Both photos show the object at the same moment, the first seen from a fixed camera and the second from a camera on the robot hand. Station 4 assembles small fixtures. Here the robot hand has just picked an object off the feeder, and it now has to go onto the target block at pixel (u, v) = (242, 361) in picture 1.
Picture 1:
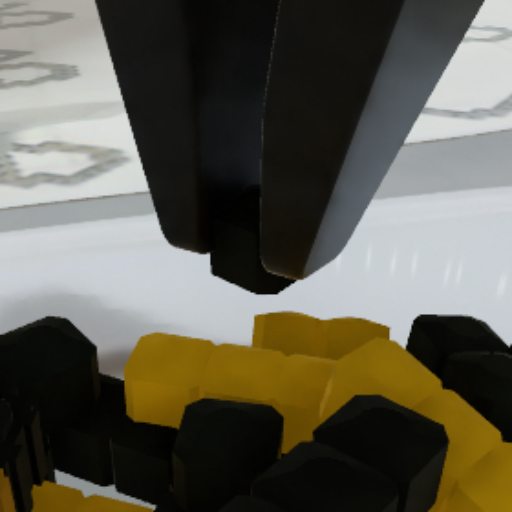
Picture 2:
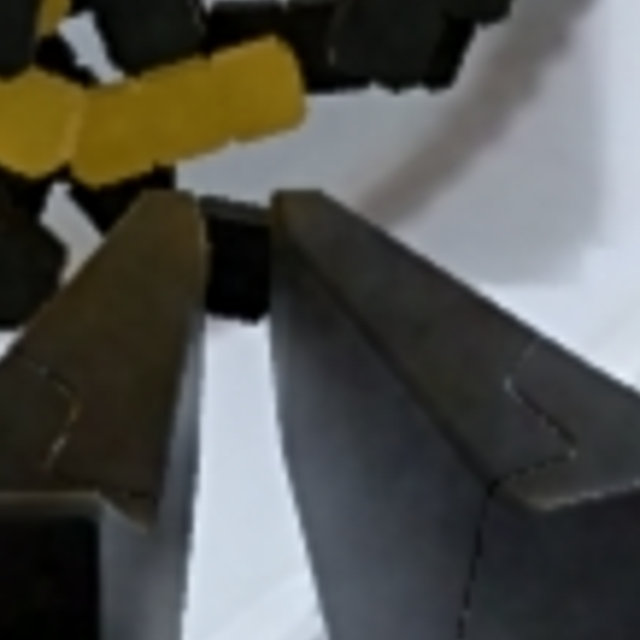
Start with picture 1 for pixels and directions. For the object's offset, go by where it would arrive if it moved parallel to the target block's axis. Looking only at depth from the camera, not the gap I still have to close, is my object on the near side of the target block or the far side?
It's on the far side.

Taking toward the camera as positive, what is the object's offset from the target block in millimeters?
-11 mm

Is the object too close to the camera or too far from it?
Too far

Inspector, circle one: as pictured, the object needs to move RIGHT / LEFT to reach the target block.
Left

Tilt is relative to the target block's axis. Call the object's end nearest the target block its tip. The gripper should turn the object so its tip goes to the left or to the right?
So the tip goes to the left.

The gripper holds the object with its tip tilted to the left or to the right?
The tip is tilted to the right.

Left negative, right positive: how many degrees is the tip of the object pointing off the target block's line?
3°
